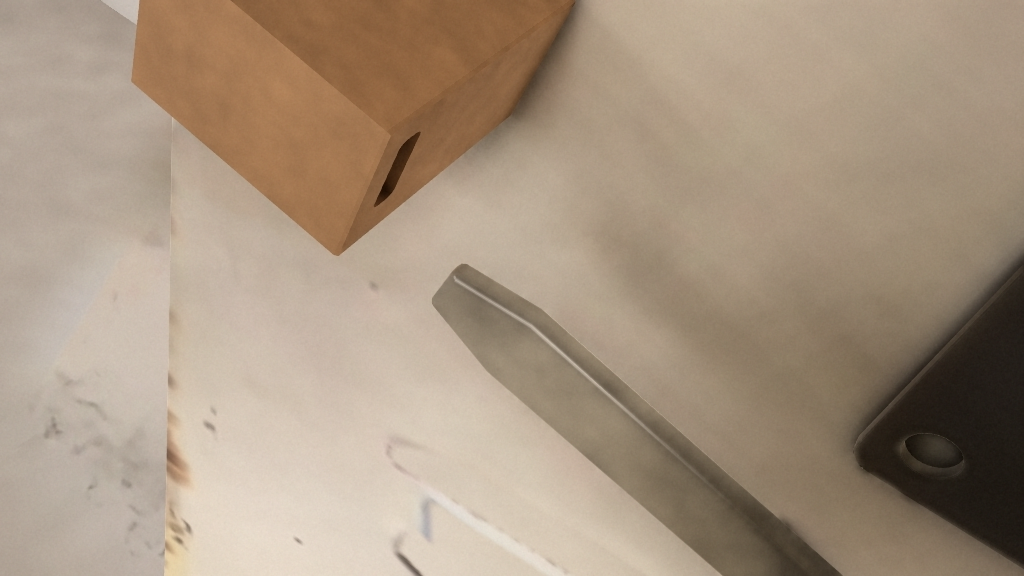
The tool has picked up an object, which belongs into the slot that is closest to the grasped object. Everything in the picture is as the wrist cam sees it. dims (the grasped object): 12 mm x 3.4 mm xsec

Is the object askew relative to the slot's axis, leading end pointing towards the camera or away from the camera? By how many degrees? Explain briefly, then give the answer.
If it were straight, the object would be seen about 83° from end-on
It's seen about 87° from end-on
Its tail end leans 87 - 83 = 4° away from the camera, so its leading end points towards the camera
Answer: Towards, 4°

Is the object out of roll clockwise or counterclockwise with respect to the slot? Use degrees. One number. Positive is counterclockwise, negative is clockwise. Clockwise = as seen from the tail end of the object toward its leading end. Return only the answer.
-4

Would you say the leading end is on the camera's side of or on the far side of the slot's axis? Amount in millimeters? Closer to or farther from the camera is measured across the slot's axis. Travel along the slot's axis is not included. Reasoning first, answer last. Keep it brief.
Leading end at (445, 280), slot at (396, 170)
Gap along the axis ≈ 13.6 mm
Pushed straight in, it lands at (357, 206)
Its miss has a component of 6.3 px towards the camera
Scale that way ≈ 2.06 px/mm
Offset = 6.3 / 2.06 = 3.1 mm
Answer: Camera's side, 3.1 mm

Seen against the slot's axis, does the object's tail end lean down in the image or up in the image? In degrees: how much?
Down, 1°

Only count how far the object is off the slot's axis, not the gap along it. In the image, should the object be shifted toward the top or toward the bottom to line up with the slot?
Toward the top

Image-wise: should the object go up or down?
Up
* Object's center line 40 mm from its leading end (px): (702, 505)
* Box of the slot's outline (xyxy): [374, 131, 420, 207]
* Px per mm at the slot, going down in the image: 8.2
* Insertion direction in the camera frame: [-0.76, -0.64, 0.06]
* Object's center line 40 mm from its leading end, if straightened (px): (710, 506)
